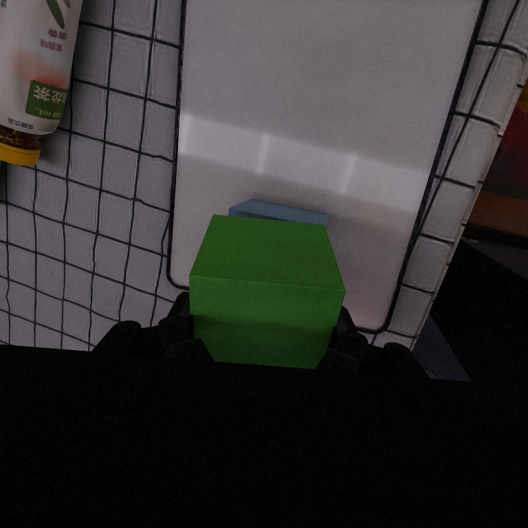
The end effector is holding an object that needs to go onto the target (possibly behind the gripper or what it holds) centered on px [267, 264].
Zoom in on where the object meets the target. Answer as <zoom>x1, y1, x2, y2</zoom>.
<zoom>160, 130, 430, 400</zoom>
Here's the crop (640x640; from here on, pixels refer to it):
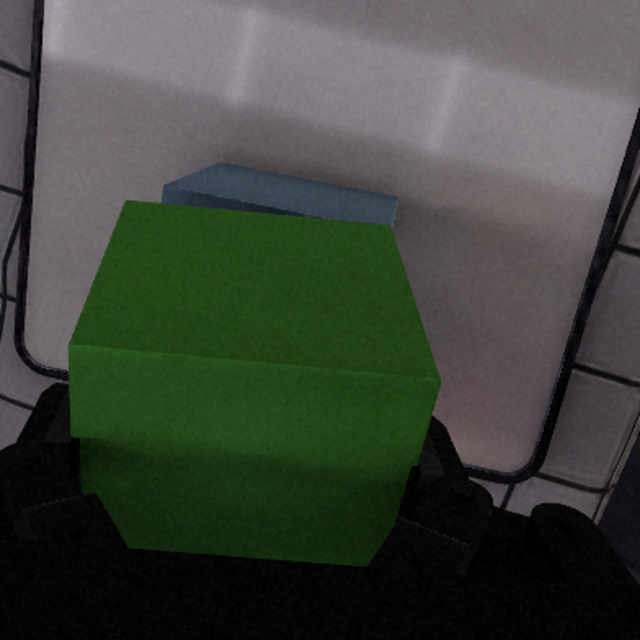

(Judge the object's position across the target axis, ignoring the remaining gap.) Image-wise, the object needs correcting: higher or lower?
Lower

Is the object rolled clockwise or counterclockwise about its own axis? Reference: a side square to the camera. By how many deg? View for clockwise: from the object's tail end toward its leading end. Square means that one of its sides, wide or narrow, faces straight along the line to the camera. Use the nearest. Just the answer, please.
3° clockwise

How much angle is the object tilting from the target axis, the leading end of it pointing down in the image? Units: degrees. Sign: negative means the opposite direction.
-14

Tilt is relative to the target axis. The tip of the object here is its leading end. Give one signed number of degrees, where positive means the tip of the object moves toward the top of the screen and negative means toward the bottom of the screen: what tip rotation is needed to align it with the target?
-14

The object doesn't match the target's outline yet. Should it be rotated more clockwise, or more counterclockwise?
It should be rotated more clockwise.

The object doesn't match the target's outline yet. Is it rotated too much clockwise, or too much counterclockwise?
It's rotated too much counterclockwise.

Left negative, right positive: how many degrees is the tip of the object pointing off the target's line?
-10°

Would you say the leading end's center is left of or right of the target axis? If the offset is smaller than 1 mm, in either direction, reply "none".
none

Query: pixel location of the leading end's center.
(246, 321)

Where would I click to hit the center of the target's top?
(255, 318)

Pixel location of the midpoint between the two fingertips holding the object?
(243, 411)

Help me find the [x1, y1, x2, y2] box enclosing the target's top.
[134, 182, 394, 446]

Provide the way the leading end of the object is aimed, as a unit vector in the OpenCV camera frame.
[0.02, -0.52, 0.85]

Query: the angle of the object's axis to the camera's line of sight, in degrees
32

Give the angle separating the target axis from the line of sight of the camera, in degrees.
21

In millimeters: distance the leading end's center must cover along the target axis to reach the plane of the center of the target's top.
15 mm

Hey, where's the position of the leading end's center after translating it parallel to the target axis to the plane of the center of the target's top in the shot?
(257, 307)
